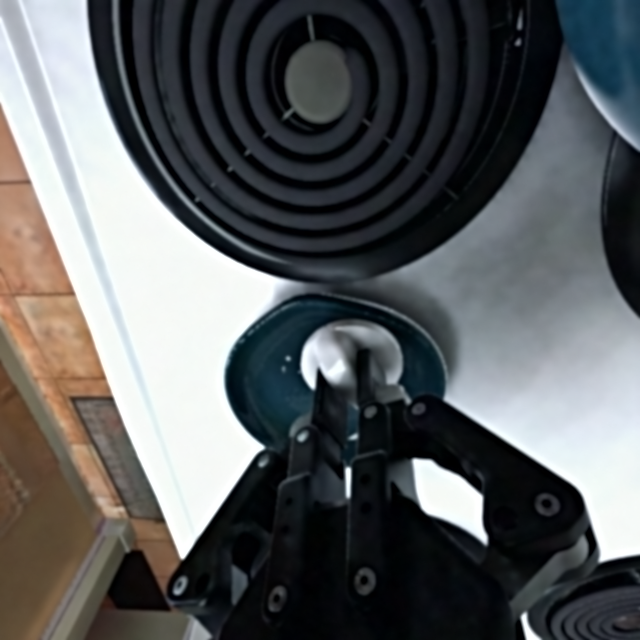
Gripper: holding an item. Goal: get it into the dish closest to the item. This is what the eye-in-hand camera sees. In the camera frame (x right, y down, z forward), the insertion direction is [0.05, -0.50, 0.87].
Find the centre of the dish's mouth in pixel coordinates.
(333, 396)
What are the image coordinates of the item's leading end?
(351, 360)
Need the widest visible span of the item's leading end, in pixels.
98 px
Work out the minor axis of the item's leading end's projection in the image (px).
75 px
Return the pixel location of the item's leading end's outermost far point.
(350, 395)
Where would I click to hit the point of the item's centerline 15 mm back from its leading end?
(352, 380)
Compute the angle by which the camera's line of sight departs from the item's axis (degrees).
40°
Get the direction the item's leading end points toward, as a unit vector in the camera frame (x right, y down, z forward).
[0.05, -0.56, 0.83]
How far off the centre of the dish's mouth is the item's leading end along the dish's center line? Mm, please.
10.5 mm
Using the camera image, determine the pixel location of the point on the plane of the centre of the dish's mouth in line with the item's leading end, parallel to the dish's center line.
(351, 348)
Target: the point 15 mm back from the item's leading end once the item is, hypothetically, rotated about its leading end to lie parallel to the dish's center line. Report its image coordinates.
(351, 378)
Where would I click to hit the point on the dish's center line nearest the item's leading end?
(332, 408)
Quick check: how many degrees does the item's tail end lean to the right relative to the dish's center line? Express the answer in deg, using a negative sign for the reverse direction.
0
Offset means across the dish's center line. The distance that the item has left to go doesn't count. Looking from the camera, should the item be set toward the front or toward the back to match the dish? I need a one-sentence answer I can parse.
It should be set toward the back.
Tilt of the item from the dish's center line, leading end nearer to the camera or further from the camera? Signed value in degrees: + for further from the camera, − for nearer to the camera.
-4
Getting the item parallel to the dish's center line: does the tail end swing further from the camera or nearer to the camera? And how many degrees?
Nearer, 4°
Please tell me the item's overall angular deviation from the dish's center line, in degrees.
4°
